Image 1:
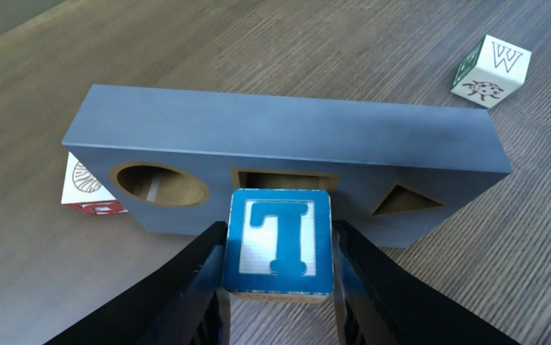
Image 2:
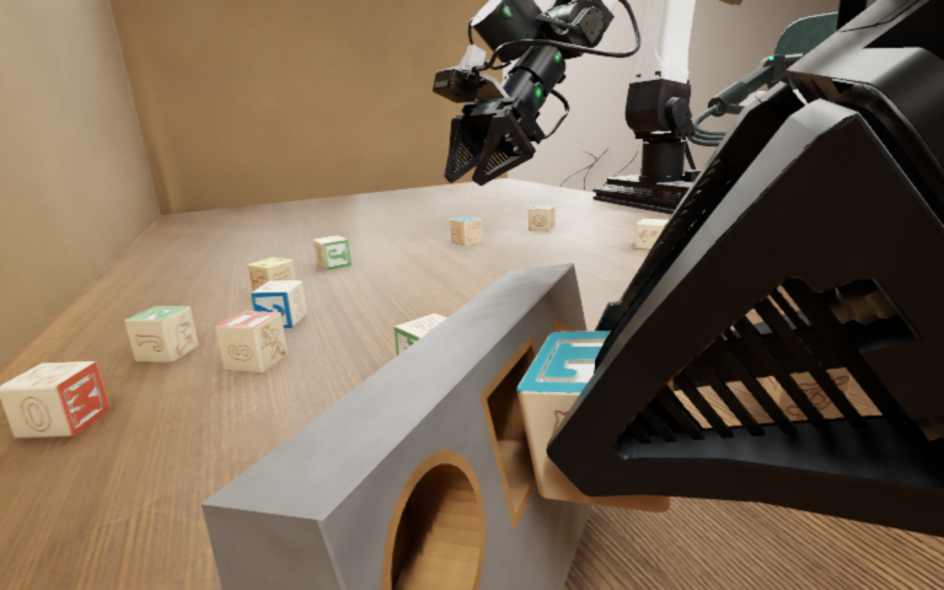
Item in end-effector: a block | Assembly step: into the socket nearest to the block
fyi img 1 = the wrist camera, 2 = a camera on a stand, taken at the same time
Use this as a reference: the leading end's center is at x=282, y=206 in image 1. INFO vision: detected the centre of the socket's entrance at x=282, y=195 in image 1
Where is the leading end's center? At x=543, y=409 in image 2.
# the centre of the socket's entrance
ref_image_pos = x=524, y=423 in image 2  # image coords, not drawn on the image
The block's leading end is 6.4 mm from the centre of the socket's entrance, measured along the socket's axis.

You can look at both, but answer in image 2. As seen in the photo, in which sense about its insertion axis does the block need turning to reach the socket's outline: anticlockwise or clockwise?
clockwise
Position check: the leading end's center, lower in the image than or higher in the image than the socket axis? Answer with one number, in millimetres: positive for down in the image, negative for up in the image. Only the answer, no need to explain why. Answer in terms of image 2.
-3.5
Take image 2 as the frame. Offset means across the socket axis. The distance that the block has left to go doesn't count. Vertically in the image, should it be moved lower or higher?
Lower
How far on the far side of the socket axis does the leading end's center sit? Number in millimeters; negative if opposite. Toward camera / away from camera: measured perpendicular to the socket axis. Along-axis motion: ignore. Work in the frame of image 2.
-2.3
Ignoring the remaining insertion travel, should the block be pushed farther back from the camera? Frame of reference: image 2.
Yes.
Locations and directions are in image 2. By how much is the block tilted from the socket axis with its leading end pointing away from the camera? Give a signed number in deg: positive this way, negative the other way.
-2
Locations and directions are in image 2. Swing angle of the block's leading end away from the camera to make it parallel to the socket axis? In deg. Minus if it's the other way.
2
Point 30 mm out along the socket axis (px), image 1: x=279, y=277
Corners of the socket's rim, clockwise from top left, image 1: x=237, y=171, x=332, y=177, x=317, y=214, x=243, y=209
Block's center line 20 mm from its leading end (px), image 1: x=280, y=263
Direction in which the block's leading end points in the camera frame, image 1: [0.04, -0.88, 0.47]
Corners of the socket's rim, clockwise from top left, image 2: x=531, y=344, x=553, y=442, x=515, y=514, x=486, y=399
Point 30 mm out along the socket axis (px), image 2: x=641, y=425
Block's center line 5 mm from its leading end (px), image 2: x=562, y=410
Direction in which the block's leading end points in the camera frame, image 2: [-0.89, 0.05, 0.44]
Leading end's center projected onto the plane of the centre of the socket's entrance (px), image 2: x=520, y=409
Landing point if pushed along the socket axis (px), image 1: x=282, y=190
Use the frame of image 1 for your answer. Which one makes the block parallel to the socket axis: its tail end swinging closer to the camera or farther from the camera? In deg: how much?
3 degrees closer
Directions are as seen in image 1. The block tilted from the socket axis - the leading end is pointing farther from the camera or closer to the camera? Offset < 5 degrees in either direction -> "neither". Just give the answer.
neither
